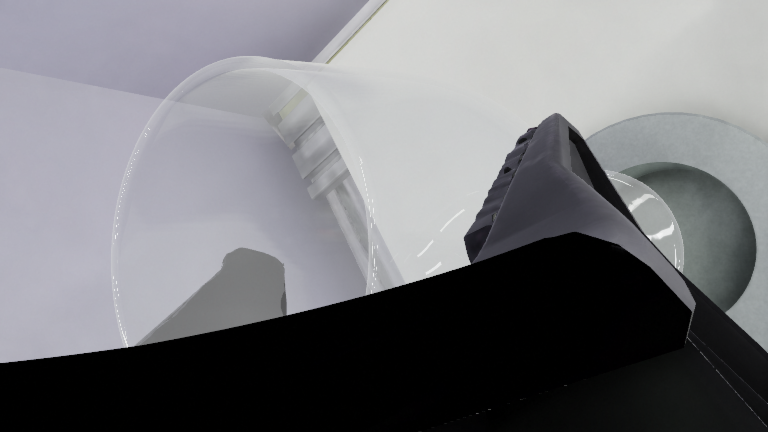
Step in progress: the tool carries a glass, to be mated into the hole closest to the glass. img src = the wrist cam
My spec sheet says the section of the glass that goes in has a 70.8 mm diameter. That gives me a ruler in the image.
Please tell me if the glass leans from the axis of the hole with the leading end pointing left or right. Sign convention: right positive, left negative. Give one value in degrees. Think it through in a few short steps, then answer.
Leading end at (592, 252)
50 mm back along its center line: (551, 254)
If it were straight, that would be at (550, 255)
The difference has a component of 1.1 px right
At about 2.72 px/mm, that's 1.1 / 2.72 = 0.4 mm
Its tail end leans asin(0.4 / 50) = 0° that way
Answer: 0
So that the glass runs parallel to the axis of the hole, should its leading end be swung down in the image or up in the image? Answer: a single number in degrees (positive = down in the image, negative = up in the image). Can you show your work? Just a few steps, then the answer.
Leading end at (592, 252)
50 mm back along its center line: (551, 254)
If it were straight, that would be at (550, 255)
The difference has a component of 0.9 px up in the image
At about 2.8 px/mm, that's 0.9 / 2.8 = 0.3 mm
Its tail end leans asin(0.3 / 50) = 0° that way
Answer: 0
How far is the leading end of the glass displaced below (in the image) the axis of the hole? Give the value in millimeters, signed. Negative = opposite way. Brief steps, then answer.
Leading end at (592, 252), hole at (656, 246)
Gap along the axis ≈ 15.6 mm
Pushed straight in, it lands at (603, 251)
Its miss has a component of 5.8 px down in the image
Scale that way ≈ 2.3 px/mm
Offset = 5.8 / 2.3 = 2.5 mm
Answer: +2.5
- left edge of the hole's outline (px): (572, 246)
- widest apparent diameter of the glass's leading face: 170 px
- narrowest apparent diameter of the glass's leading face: 164 px
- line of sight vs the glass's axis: 16°
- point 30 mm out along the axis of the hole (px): (639, 247)
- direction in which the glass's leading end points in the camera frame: [0.58, 0.04, 0.81]
